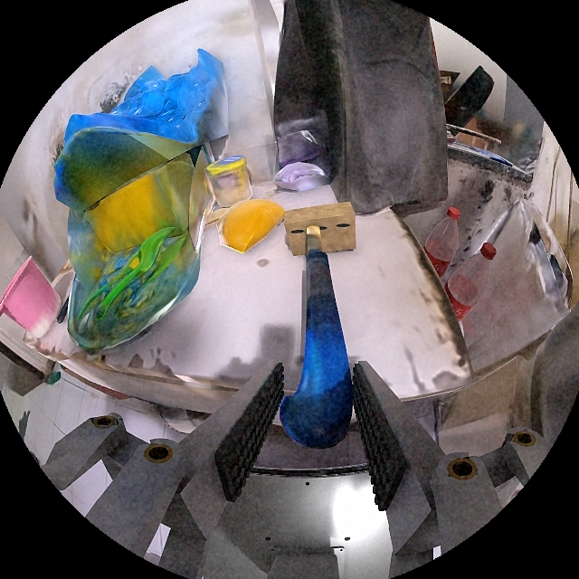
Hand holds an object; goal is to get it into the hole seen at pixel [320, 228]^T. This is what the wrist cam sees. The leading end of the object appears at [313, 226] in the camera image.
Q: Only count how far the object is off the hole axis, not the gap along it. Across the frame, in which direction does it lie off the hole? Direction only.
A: left
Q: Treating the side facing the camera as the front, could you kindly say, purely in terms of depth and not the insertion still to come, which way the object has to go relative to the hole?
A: Toward the back
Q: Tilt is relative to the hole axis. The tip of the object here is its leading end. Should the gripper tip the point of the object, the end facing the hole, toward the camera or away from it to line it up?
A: Toward the camera
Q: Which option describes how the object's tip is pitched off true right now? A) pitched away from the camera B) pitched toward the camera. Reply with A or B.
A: A
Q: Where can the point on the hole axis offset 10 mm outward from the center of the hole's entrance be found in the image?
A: [320, 233]
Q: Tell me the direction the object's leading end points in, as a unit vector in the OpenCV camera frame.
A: [0.04, -0.73, 0.68]
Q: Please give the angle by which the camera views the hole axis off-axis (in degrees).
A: 34°
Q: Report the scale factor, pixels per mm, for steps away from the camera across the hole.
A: 0.8
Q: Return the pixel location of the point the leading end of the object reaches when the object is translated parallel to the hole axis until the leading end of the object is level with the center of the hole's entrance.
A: [312, 224]
